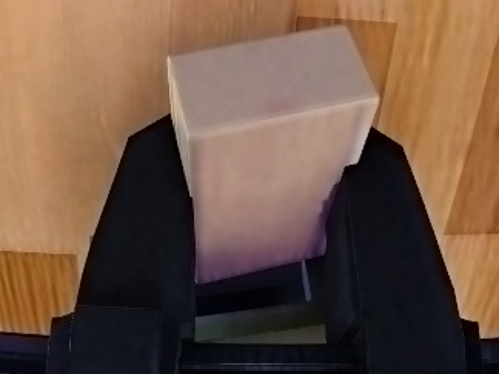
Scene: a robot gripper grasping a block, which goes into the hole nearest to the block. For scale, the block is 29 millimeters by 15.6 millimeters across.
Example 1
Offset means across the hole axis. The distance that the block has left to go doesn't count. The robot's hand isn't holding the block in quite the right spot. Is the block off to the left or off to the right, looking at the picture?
It's off to the right.
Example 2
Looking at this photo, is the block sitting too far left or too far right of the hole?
It's sitting too far right.
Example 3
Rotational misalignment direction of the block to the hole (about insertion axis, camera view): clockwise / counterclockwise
counterclockwise
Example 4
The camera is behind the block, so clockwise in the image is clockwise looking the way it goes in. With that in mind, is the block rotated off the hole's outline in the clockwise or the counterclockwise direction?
It's rotated off in the counterclockwise direction.
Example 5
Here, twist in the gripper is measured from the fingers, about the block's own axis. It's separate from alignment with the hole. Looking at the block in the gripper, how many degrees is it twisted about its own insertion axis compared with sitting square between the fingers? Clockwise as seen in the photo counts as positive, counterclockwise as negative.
-15.1°
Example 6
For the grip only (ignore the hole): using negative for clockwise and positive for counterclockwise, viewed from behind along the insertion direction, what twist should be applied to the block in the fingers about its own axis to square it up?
-15.1°
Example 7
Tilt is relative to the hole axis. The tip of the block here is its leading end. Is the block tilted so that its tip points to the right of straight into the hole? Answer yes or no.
no
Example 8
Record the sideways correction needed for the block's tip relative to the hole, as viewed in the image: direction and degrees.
Right, 7.6°
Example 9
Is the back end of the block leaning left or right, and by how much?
Right, 7.6°
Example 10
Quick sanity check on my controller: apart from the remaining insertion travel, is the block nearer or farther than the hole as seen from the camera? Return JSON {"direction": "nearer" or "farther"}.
{"direction": "farther"}
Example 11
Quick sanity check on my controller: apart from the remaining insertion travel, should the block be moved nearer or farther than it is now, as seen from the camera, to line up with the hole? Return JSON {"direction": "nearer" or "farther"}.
{"direction": "nearer"}
